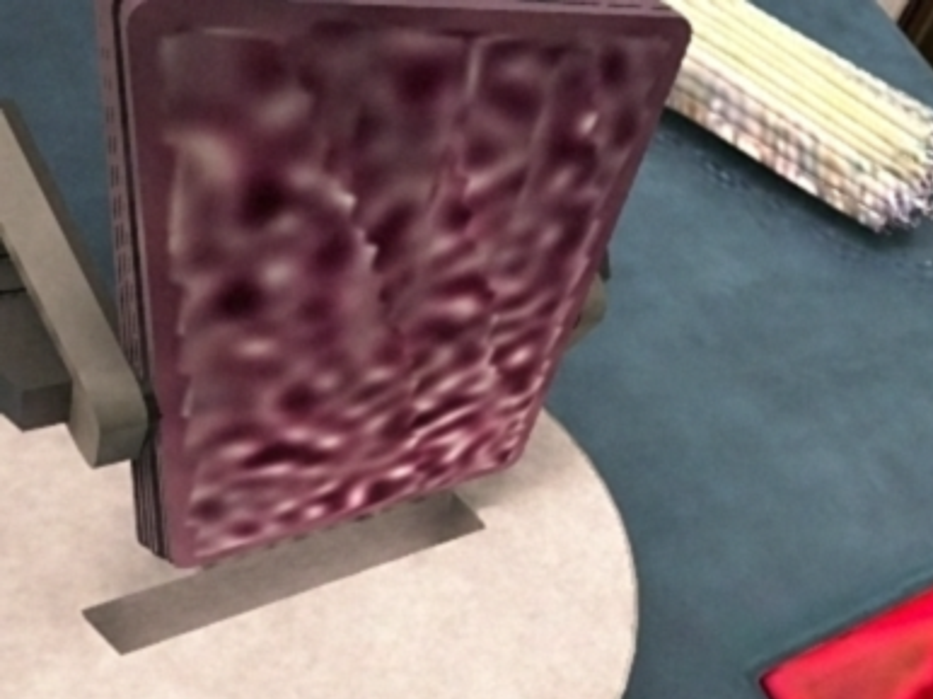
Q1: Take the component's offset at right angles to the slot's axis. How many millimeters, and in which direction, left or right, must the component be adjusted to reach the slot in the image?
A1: 6.2 mm, left

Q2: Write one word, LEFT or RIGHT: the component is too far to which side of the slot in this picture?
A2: RIGHT

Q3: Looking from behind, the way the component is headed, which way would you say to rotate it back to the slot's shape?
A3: Clockwise.

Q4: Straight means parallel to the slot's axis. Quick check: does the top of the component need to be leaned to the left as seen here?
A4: Yes.

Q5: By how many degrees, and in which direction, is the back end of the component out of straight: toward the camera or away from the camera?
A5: 2°, away from the camera

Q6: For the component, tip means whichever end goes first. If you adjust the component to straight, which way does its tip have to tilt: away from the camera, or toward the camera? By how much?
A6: Away from the camera, 2 degrees

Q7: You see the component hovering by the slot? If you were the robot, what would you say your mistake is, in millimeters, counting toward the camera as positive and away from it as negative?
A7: -3.0 mm

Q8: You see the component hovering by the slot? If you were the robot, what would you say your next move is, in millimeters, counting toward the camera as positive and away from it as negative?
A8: +3.0 mm
